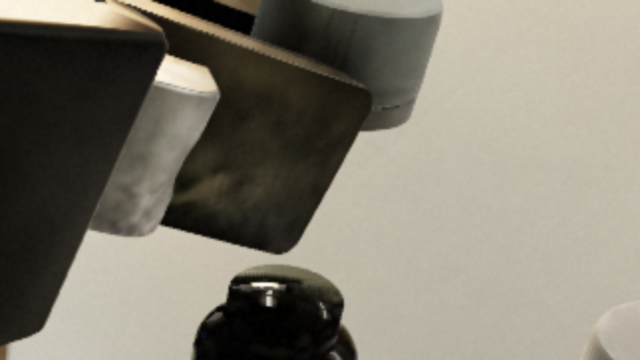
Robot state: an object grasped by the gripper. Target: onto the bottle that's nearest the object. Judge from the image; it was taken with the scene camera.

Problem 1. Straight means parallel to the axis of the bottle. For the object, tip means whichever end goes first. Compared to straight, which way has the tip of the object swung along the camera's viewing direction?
Toward the camera
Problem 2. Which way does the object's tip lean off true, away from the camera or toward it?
Toward
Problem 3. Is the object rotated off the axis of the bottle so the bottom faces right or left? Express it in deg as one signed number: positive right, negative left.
-4.9
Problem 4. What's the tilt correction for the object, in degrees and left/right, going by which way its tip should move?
4.9° right
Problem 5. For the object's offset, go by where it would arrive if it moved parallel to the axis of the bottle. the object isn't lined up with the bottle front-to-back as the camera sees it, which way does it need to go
forward, toward the camera
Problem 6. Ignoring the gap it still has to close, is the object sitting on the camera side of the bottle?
No
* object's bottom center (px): [324, 96]
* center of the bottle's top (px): [285, 295]
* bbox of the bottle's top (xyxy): [229, 264, 344, 329]
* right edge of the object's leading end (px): [410, 115]
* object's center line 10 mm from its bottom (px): [347, 17]
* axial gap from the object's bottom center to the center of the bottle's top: 28.7 mm
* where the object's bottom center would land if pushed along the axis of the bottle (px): [287, 285]
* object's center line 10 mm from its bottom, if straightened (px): [339, 18]
